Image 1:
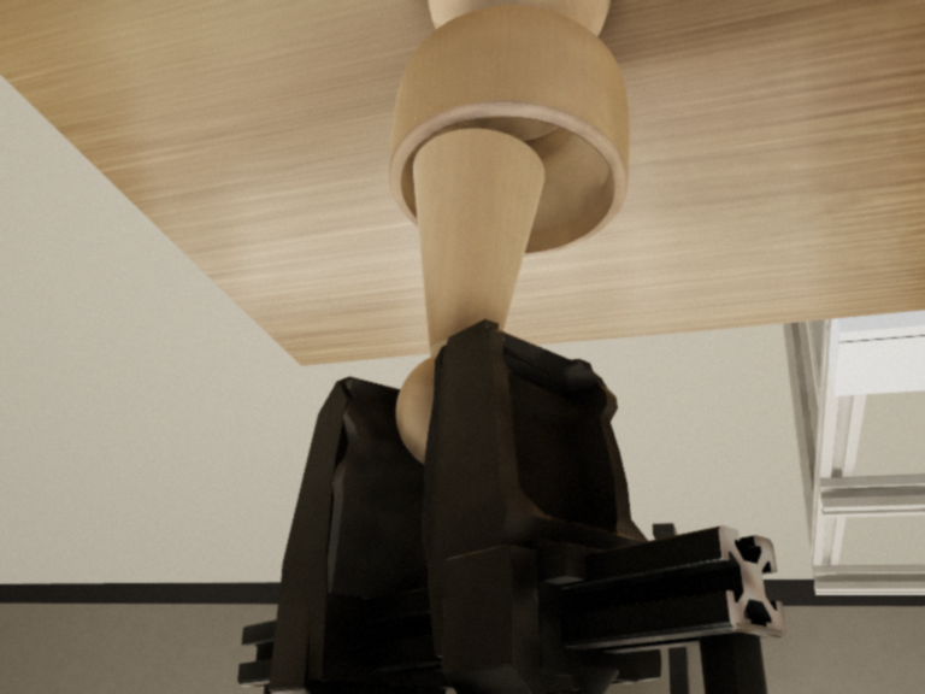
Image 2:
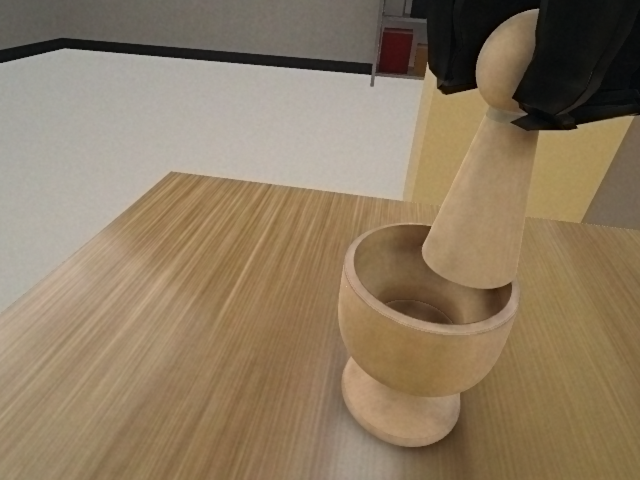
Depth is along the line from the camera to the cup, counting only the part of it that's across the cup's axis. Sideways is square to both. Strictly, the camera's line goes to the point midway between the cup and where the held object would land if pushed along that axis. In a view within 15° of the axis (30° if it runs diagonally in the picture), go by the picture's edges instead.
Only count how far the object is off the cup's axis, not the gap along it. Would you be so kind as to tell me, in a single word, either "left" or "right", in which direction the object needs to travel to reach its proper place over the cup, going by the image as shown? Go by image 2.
left
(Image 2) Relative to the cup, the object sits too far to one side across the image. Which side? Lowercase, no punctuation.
right
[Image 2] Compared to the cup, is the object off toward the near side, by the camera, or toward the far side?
Toward the far side, 4.9 mm.
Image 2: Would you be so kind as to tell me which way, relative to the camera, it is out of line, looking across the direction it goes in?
Away from the camera
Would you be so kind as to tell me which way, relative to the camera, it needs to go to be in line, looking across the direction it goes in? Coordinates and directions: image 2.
Toward the camera
